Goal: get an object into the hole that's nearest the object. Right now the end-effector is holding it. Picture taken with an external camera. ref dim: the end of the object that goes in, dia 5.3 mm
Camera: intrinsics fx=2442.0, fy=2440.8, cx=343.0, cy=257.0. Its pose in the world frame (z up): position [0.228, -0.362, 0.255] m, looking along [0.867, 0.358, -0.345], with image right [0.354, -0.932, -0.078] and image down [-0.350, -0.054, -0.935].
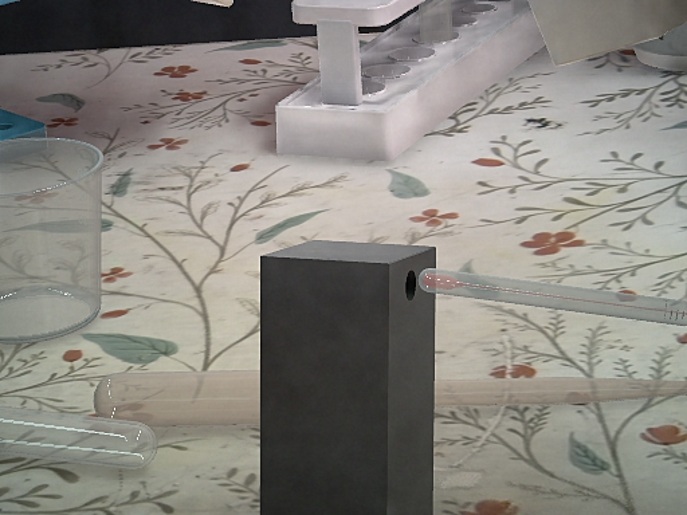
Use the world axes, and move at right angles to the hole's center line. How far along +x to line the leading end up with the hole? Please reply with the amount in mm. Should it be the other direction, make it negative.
3.8
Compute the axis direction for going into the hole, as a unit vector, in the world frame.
[0.00, 1.00, 0.00]
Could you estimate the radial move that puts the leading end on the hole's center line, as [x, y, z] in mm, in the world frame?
[3.8, 0.0, -3.2]
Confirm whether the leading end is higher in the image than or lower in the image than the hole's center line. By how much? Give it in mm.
higher, 1.6 mm
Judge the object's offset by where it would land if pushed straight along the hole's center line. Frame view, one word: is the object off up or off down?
up
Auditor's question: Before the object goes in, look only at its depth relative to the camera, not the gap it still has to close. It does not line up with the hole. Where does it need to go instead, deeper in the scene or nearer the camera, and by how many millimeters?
Deeper in the scene, 4.8 mm
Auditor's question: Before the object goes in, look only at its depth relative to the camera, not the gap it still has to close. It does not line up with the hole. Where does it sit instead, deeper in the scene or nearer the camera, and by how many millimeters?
Nearer the camera, 4.8 mm
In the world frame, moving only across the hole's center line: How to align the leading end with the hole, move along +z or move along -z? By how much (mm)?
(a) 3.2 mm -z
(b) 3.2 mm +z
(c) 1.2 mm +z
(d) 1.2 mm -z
a
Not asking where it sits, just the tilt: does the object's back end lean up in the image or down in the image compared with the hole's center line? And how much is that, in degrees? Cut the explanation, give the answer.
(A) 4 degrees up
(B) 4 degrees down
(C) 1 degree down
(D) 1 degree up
B
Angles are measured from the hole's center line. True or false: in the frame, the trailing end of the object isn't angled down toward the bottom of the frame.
False
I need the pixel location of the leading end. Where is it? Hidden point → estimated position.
(418, 278)
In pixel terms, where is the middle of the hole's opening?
(410, 285)
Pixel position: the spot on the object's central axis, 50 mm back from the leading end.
(644, 308)
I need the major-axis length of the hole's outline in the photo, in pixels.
31 px
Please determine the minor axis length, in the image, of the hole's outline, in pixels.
10 px
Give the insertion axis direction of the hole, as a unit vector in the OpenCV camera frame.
[-0.93, -0.05, 0.36]
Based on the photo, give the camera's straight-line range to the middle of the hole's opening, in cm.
53.5 cm
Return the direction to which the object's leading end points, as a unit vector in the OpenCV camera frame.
[-0.94, -0.12, 0.32]
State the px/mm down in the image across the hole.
4.6
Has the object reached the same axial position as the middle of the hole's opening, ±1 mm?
no
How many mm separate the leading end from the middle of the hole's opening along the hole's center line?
3.4 mm
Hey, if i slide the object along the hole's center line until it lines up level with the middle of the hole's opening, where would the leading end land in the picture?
(403, 277)
